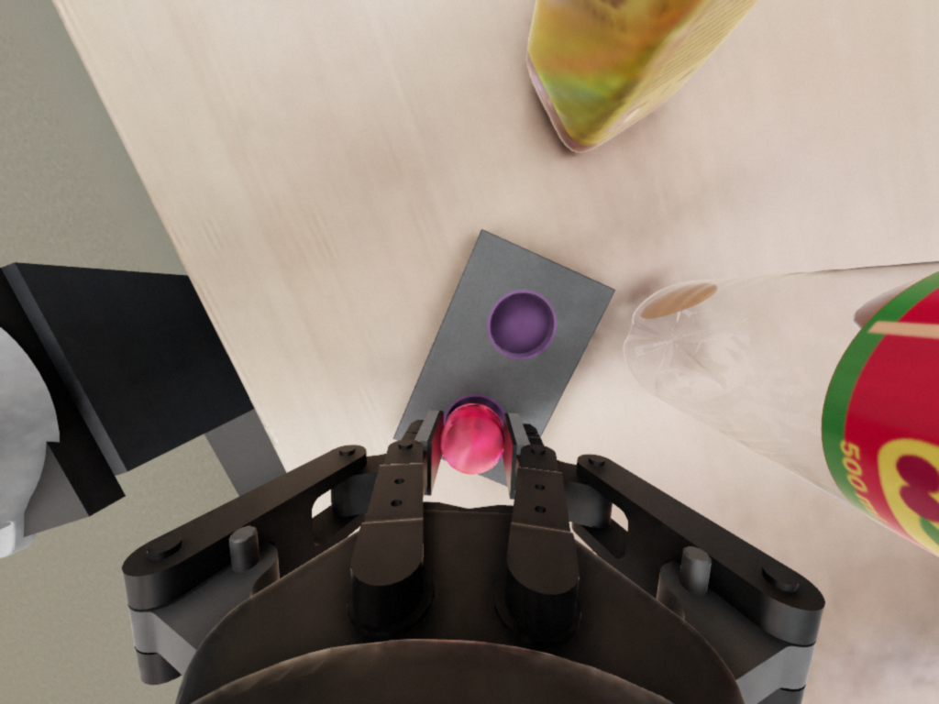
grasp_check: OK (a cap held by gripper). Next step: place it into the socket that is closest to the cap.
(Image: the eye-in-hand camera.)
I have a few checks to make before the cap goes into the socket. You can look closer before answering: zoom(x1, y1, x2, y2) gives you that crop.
zoom(420, 380, 550, 510)
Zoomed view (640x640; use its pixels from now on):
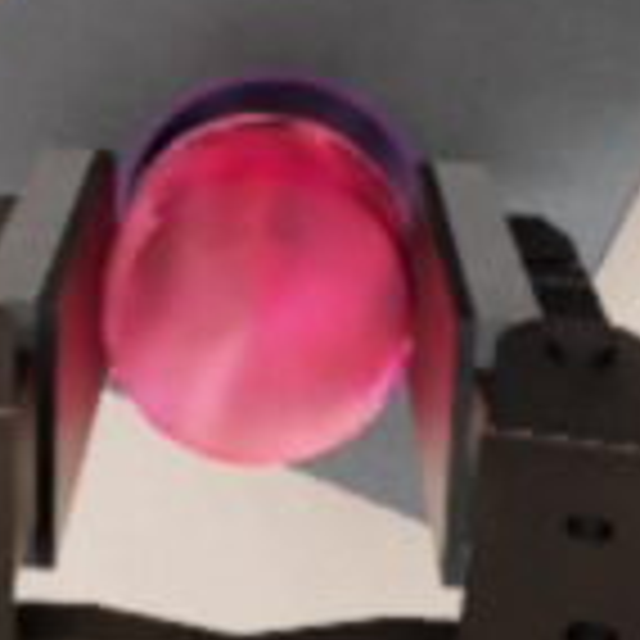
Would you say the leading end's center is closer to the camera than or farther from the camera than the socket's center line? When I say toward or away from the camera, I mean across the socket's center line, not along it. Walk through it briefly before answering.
Leading end at (262, 258), socket at (270, 224)
Gap along the axis ≈ 13.7 mm
Pushed straight in, it lands at (264, 206)
Its miss has a component of 17.5 px closer to the camera
Scale that way ≈ 8.58 px/mm
Offset = 17.5 / 8.58 = 2.0 mm
So: Closer
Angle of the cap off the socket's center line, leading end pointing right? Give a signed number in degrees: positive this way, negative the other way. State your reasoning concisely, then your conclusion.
Leading end at (262, 258)
10 mm back along its center line: (259, 294)
If it were straight, that would be at (260, 300)
The difference has a component of 1.4 px left
At about 10.36 px/mm, that's 1.4 / 10.36 = 0.1 mm
Its rear end leans asin(0.1 / 10) = 1° that way, so its leading end points right
So: 1
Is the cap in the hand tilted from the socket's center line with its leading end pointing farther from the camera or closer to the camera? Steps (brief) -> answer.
Leading end at (262, 258)
10 mm back along its center line: (259, 294)
If it were straight, that would be at (260, 300)
The difference has a component of 5.9 px closer to the camera
At about 9.81 px/mm, that's 5.9 / 9.81 = 0.6 mm
Its rear end leans asin(0.6 / 10) = 3° that way, so its leading end points farther from the camera
So: Farther
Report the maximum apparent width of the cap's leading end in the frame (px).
292
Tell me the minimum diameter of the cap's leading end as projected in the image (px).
285
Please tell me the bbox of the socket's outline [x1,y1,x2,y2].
[124, 80, 418, 364]
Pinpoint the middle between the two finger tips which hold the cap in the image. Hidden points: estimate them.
(259, 278)
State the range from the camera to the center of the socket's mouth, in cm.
18.2 cm
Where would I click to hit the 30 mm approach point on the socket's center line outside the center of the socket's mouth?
(267, 351)
